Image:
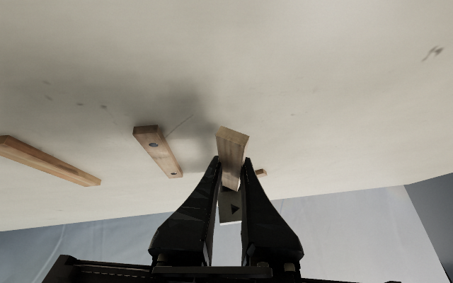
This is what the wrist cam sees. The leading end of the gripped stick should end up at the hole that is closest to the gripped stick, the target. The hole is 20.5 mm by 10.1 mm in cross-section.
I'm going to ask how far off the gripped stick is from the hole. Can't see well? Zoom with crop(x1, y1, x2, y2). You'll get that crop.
crop(190, 130, 290, 230)
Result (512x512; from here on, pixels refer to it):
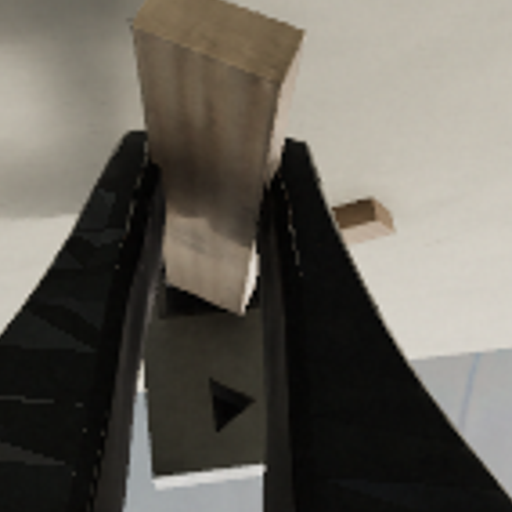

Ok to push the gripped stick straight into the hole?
No. Roll the gripped stick 31° counterclockwise, as seen from its rear end. Then push it straight in.

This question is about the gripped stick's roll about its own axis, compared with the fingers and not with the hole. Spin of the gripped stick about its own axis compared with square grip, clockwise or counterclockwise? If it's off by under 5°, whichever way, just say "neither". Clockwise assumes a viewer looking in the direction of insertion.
Clockwise

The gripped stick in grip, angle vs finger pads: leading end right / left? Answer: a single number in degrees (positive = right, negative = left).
0

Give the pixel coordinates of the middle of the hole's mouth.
(211, 284)

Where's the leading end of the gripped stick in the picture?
(210, 283)

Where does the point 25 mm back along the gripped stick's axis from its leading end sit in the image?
(211, 250)

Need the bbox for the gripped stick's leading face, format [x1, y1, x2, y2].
[166, 252, 254, 316]

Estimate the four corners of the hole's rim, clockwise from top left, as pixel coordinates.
(162, 266), (255, 256), (262, 302), (167, 313)

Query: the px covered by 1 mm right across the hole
4.6

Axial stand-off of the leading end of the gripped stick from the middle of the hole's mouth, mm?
Hard to tell when looking along the axis: roughly 0 to 17 mm. A look from the side would settle it.

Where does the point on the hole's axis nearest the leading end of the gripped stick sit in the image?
(212, 283)

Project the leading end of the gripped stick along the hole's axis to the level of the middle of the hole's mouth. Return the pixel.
(210, 284)

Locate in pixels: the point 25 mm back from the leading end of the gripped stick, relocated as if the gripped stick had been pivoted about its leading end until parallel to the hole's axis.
(213, 250)
